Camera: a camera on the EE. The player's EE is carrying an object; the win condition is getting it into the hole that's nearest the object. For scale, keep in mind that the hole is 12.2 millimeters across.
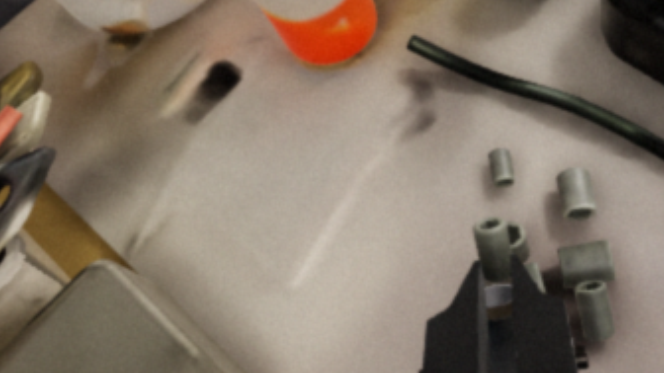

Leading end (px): [499, 274]
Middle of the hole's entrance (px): [495, 295]
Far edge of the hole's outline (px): [493, 286]
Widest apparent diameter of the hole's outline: 41 px
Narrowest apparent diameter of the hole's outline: 20 px
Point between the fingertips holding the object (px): [496, 260]
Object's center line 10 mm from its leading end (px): [493, 244]
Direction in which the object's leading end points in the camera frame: [0.18, 0.93, 0.31]
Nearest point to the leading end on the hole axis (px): [490, 272]
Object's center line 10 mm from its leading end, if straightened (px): [492, 243]
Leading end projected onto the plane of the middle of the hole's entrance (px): [504, 297]
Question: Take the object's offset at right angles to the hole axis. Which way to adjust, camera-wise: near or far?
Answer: Far.
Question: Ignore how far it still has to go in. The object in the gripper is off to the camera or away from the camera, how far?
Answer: To the camera, 2.4 mm.
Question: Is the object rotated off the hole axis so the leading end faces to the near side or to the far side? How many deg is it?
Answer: 2° to the far side
